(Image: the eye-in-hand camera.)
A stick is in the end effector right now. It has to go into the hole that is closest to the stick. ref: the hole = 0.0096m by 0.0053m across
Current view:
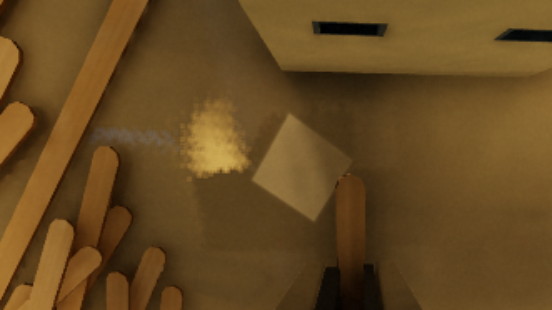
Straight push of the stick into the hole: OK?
No. Twist the stick 9° counterclockwise, as seen from its back end. Then guide it straight in.

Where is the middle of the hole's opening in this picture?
[349, 29]

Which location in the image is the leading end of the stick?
[349, 173]

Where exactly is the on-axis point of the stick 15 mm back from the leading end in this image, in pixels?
[350, 252]

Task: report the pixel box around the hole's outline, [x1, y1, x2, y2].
[318, 22, 381, 35]

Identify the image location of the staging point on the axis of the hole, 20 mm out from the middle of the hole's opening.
[350, 162]

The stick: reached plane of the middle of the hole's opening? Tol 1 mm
no

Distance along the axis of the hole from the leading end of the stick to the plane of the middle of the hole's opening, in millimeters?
21.9 mm

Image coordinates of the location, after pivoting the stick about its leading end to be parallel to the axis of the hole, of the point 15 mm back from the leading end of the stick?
[350, 252]

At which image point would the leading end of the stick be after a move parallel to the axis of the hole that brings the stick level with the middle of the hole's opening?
[349, 29]
